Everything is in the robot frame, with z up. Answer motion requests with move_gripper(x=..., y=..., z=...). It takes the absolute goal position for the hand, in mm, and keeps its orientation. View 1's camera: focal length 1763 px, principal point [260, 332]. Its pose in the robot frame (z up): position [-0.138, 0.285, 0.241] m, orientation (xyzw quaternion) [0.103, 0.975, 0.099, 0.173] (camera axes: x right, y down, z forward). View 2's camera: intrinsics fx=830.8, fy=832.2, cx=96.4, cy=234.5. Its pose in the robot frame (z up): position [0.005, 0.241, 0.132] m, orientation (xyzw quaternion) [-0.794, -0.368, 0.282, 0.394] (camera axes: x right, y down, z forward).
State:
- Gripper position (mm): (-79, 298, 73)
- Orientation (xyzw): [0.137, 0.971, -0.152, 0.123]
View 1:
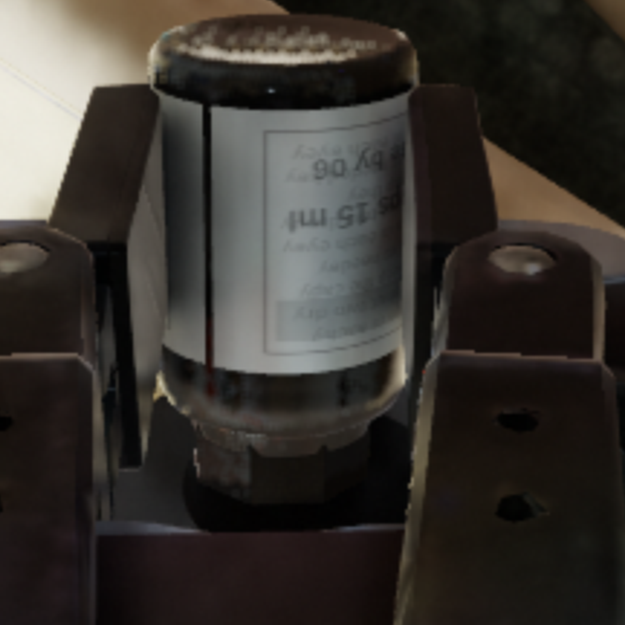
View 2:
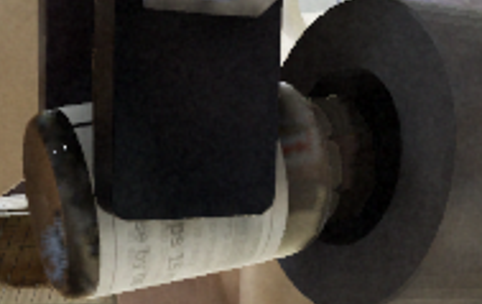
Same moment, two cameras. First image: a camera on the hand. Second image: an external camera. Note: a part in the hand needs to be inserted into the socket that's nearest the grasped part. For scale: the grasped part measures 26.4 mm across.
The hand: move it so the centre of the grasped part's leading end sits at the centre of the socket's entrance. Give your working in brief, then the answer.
Now at (-79, 298, 73)
Move by (-2, 3, -2)
x: -79 - 2 = -81
y: 298 + 3 = 301
z: 73 - 2 = 71
=> move_gripper(x=-81, y=301, z=71)
